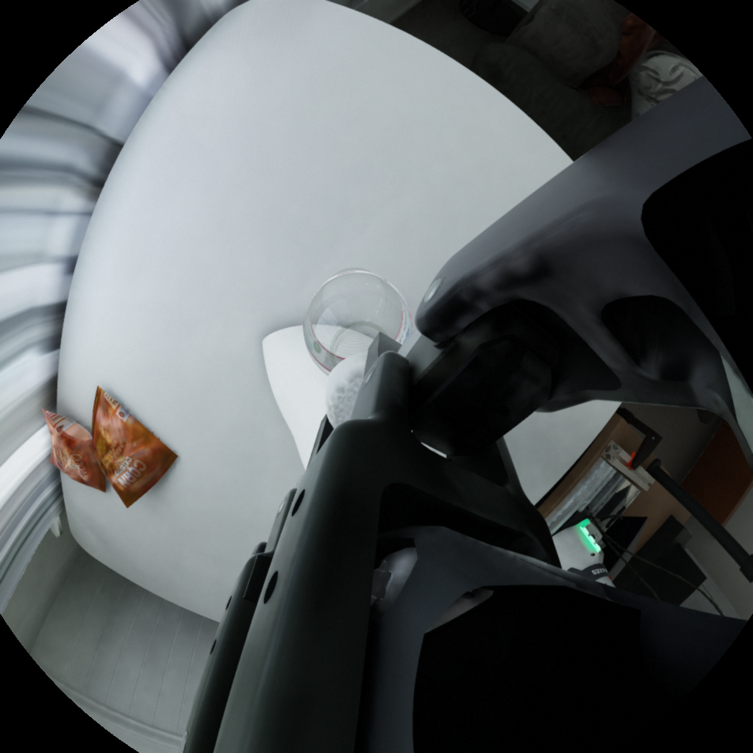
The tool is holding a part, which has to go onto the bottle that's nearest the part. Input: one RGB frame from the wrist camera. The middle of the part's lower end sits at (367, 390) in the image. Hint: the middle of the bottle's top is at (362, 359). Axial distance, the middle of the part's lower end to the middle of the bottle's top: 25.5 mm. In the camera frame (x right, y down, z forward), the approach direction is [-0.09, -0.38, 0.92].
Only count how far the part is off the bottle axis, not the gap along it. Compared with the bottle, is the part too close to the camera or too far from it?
Too far
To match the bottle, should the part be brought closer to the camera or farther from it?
Closer
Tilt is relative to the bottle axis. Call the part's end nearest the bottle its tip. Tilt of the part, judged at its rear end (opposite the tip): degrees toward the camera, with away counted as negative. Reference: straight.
-7°
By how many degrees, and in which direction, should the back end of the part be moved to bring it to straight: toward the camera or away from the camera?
7°, toward the camera
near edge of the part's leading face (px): (362, 351)
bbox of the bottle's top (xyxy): [335, 333, 389, 384]
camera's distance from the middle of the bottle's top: 12.5 cm
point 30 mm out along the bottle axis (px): (366, 391)
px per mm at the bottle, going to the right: 2.5
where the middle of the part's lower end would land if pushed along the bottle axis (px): (363, 364)
